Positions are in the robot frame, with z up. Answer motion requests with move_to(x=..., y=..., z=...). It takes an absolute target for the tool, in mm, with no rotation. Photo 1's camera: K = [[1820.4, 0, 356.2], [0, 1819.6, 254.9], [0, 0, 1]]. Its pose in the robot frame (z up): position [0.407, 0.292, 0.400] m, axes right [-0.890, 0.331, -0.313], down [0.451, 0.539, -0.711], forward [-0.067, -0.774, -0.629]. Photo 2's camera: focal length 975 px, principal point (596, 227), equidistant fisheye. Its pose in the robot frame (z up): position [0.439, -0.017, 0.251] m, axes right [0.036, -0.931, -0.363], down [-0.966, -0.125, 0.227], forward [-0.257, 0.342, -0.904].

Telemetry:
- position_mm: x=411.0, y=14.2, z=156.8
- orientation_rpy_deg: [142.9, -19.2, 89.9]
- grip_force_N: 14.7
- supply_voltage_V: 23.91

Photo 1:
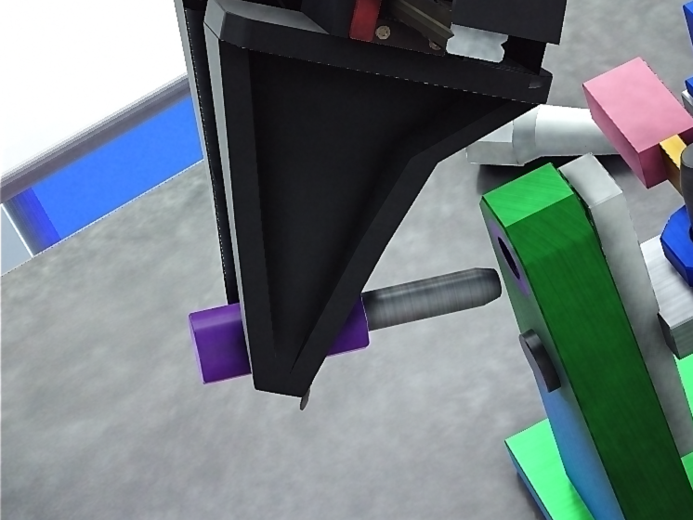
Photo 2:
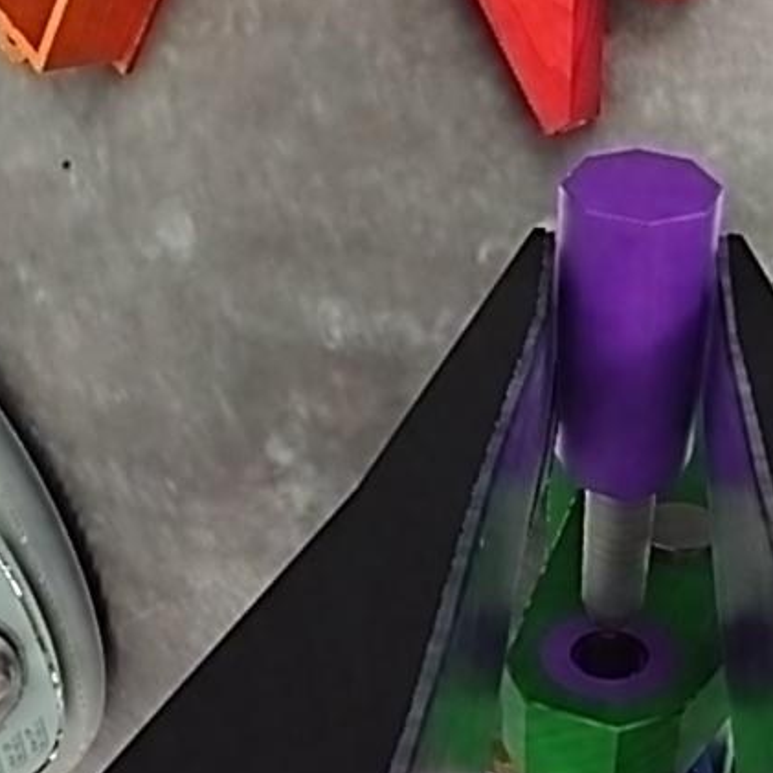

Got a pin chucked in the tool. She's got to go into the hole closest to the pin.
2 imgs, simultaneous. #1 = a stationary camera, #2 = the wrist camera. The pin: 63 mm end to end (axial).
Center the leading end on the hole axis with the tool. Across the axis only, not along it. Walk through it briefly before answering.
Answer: Now at x=411.0, y=14.2, z=156.8
Move by x=0.0, y=-1.2, z=3.4
x: 411.0 + 0.0 = 411.0
y: 14.2 - 1.2 = 13.0
z: 156.8 + 3.4 = 160.2
=> move_to(x=411.0, y=13.0, z=160.2)

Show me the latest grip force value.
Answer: 14.7 N
